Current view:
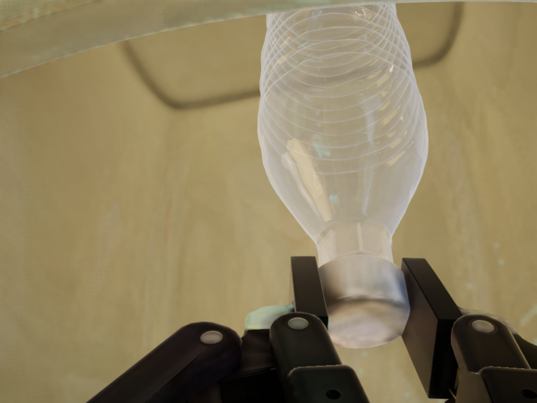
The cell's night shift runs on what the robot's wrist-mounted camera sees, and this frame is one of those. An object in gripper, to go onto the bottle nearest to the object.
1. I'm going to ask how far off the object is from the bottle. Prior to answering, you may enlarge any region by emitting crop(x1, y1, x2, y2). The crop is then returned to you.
crop(270, 200, 430, 360)
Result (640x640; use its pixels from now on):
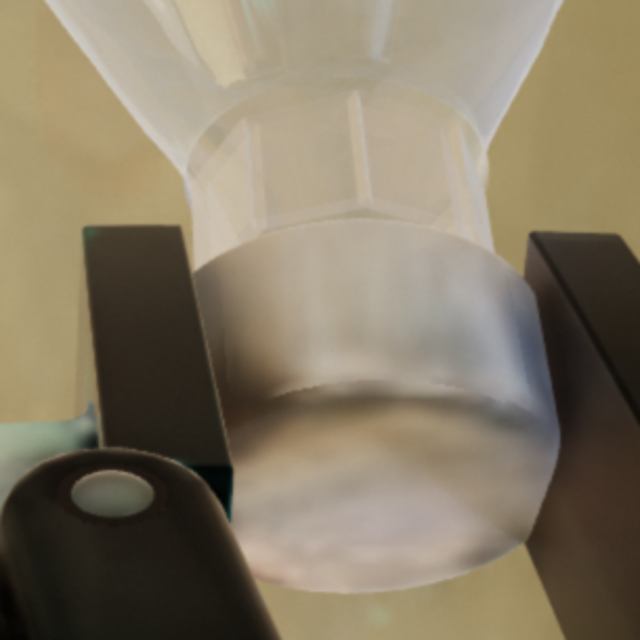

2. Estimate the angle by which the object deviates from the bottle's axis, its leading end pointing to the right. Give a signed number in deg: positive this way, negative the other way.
-1

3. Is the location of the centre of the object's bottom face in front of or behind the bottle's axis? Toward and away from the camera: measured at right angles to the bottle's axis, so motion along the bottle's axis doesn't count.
in front

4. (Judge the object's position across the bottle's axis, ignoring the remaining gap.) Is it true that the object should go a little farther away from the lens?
Yes

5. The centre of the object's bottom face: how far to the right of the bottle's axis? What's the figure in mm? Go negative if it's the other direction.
-0.5

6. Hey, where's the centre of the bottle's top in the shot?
(347, 290)

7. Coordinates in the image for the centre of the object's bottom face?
(345, 330)

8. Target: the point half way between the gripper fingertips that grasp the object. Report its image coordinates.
(343, 349)

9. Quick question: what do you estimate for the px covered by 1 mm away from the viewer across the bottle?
7.8

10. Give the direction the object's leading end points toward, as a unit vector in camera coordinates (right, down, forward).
[0.01, -0.73, 0.69]

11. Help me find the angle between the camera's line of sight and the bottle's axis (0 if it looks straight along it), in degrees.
54°

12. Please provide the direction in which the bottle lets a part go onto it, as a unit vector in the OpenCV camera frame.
[0.02, -0.73, 0.68]

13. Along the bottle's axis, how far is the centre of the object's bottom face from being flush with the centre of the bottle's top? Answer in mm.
6.7 mm

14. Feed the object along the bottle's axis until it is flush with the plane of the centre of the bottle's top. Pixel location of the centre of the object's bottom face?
(337, 256)

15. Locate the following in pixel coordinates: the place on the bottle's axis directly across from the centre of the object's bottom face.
(355, 363)
